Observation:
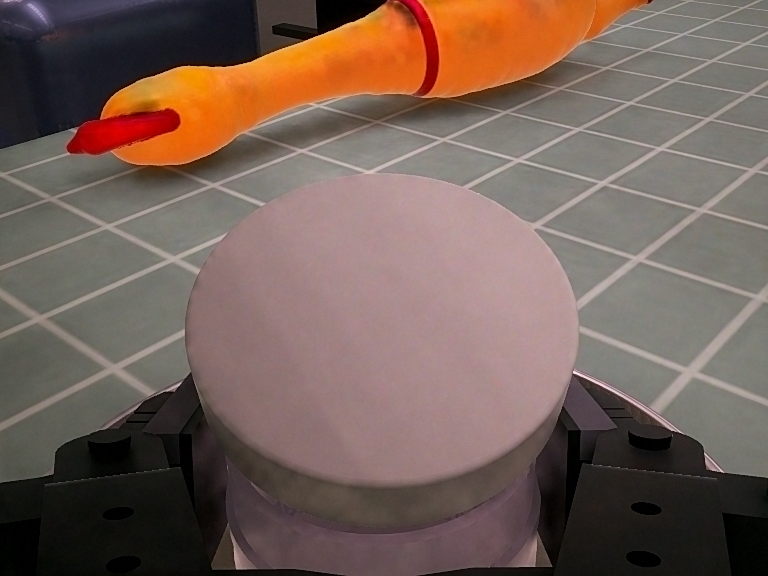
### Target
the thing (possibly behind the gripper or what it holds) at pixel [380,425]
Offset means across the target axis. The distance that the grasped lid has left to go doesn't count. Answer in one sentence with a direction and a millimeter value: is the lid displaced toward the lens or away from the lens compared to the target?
It is displaced 4.2 mm away from the lens.

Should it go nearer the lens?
Yes

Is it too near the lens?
No

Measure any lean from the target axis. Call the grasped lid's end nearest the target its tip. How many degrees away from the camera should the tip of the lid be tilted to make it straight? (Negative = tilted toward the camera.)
-21°

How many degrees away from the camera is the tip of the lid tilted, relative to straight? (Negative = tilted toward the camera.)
21°
